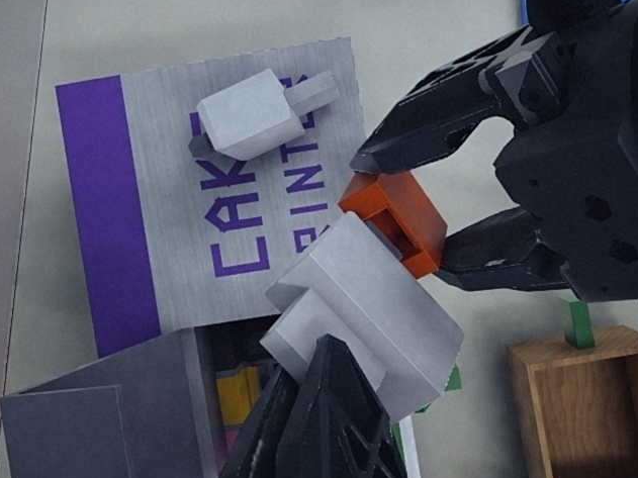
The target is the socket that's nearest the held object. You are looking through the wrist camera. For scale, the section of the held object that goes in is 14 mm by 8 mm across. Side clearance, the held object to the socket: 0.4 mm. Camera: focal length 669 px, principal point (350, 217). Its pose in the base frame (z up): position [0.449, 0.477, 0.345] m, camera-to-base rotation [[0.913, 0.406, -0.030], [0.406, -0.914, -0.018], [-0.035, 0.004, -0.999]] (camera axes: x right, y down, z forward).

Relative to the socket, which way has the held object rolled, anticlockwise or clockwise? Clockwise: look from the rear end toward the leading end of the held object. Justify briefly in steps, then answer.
Across its leading end, its midline runs from (364, 225) to (394, 257)
Matched to the socket, that would run from (367, 222) to (391, 259)
So it's rolled about 11° anticlockwise
Answer: anticlockwise
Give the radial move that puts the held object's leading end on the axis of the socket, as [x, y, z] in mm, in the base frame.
[1.8, 0.3, 0.2]
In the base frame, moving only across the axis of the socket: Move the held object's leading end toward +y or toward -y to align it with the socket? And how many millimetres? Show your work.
Move to the right ≈ 1.8 mm, along [1.00, 0.05, 0.03]
Move away from the viewer ≈ -0.2 mm, along [0.06, -0.87, -0.49]
y: 1.8 × 0.05 + -0.2 × -0.87 = 0.3 mm
Answer: +y, 0.3 mm
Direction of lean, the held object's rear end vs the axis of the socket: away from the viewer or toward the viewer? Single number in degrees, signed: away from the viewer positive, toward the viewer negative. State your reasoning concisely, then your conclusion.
If it were straight, the held object would be seen about 31° from end-on
It's seen about 31° from end-on
Its rear end leans 31 - 31 = 0°
Answer: 0
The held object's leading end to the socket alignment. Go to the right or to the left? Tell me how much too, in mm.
right, 1.8 mm
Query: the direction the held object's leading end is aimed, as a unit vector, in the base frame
[0.14, 0.48, -0.87]
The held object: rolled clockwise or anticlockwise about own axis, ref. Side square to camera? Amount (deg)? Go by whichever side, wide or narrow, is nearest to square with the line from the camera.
clockwise, 12 degrees
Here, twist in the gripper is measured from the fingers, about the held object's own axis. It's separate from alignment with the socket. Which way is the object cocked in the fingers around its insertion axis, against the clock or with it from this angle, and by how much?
Against the clock, 6°
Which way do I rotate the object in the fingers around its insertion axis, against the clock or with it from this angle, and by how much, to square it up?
With the clock, 6°
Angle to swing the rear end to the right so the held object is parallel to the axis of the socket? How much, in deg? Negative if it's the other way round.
8
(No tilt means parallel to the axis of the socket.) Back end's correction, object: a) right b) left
a
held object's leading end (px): (379, 241)
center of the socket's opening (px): (388, 236)
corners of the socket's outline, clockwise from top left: (357, 222), (386, 206), (418, 250), (390, 265)
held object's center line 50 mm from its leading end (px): (307, 336)
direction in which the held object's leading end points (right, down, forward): [0.35, -0.38, 0.85]
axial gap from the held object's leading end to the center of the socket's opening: 3.9 mm
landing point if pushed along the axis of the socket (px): (382, 234)
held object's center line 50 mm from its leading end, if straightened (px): (335, 352)
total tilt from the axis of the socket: 8 degrees
